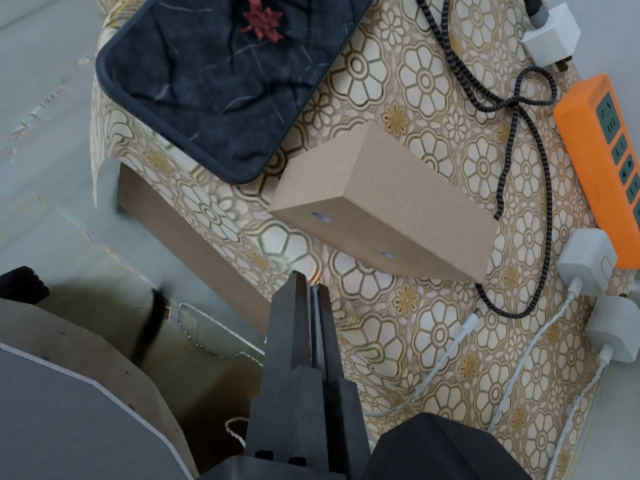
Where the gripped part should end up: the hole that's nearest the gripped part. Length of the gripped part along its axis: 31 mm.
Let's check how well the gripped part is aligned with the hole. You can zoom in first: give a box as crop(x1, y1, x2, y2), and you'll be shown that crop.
crop(260, 190, 360, 290)
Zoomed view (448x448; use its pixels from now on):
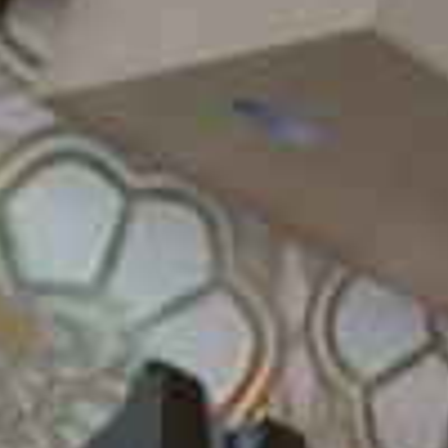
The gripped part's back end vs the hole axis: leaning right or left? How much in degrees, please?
Left, 1 degree
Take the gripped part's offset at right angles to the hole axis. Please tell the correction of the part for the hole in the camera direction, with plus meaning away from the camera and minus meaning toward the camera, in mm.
-3.5 mm
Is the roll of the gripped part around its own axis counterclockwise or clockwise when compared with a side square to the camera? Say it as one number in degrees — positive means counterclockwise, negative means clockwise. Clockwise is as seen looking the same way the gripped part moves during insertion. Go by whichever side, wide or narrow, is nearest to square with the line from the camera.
-27
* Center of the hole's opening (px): (274, 121)
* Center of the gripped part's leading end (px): (176, 368)
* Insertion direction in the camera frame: [0.35, -0.91, 0.23]
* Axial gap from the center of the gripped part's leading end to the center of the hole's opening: 24.1 mm
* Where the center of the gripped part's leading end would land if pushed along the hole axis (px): (270, 130)
